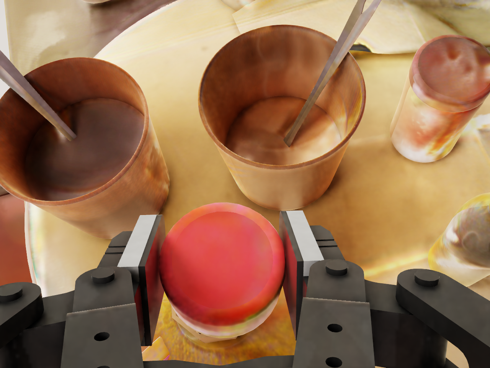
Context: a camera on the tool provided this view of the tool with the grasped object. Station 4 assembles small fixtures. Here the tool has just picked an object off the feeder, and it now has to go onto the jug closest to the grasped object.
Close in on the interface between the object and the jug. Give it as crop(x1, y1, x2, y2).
crop(130, 148, 350, 368)
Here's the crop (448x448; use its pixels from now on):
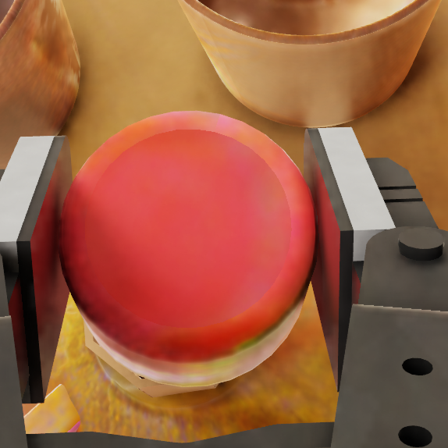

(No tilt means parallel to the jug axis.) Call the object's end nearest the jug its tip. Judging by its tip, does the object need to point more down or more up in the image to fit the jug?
up

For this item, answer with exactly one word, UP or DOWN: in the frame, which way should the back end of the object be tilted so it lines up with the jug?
DOWN

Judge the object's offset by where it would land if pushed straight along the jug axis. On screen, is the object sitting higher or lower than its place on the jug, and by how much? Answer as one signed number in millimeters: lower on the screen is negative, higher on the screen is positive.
+0.7 mm

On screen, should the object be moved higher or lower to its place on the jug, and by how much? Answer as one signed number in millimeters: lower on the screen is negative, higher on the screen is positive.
-0.7 mm

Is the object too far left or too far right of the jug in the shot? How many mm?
Right, 7.6 mm

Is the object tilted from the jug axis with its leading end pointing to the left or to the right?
Left

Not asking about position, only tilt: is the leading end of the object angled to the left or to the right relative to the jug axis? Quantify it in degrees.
Left, 6 degrees

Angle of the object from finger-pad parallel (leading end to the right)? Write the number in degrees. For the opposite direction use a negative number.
0

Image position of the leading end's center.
(191, 268)

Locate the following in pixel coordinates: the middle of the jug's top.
(163, 299)

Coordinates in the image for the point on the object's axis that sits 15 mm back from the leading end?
(189, 239)

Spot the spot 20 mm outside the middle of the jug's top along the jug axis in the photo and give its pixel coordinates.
(144, 275)

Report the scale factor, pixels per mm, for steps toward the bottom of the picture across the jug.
5.8

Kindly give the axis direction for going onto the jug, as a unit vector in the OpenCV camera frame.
[0.08, 0.39, 0.92]

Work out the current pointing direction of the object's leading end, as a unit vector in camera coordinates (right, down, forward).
[-0.02, 0.44, 0.90]

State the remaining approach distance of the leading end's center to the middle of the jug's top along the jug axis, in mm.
Hard to tell when looking along the axis: probably 12 to 31 mm. A side view would help.

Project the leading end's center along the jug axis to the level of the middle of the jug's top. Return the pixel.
(206, 294)

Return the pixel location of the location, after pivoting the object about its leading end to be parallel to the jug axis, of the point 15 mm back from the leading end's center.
(178, 245)
